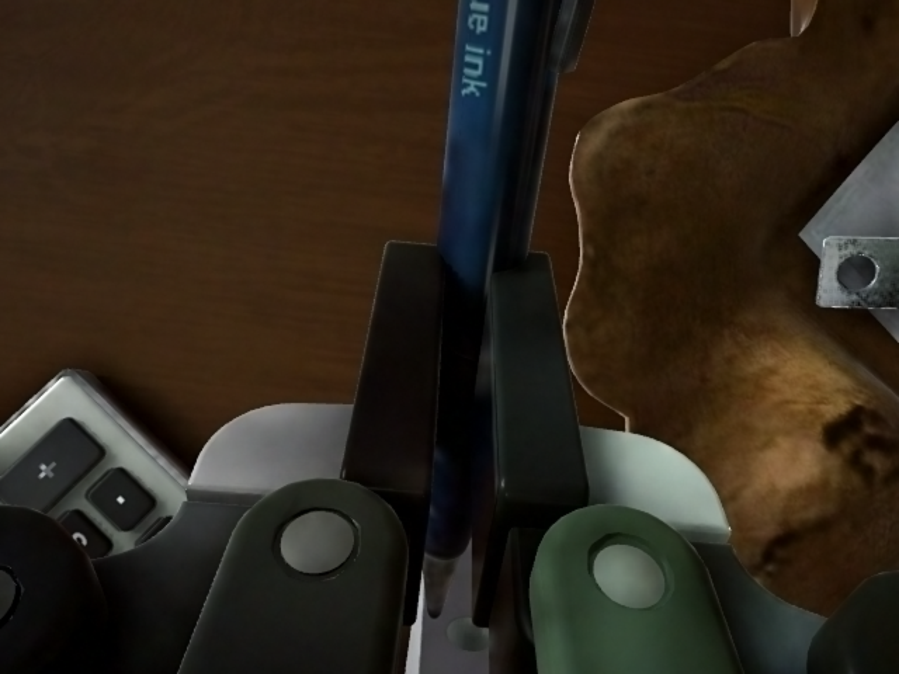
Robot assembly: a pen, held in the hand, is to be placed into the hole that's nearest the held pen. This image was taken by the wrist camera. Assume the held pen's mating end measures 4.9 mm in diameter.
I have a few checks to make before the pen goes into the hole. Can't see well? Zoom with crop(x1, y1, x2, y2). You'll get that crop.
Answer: crop(270, 374, 570, 674)
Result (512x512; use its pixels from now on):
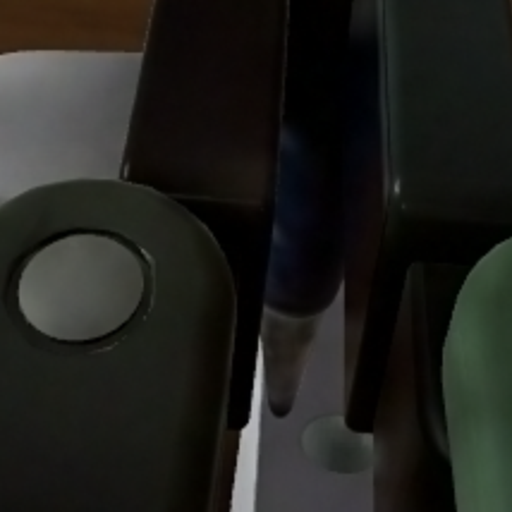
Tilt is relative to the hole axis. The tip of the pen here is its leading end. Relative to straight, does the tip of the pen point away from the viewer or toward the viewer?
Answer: away
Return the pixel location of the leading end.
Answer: (279, 412)
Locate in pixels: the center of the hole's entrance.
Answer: (341, 443)
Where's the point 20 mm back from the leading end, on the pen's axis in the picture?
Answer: (298, 263)
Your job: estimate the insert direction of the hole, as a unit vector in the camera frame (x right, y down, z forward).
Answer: [-0.11, 0.95, 0.30]
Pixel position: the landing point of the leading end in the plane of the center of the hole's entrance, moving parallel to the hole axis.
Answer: (277, 434)
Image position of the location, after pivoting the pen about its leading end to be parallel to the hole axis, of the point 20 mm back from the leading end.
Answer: (301, 232)
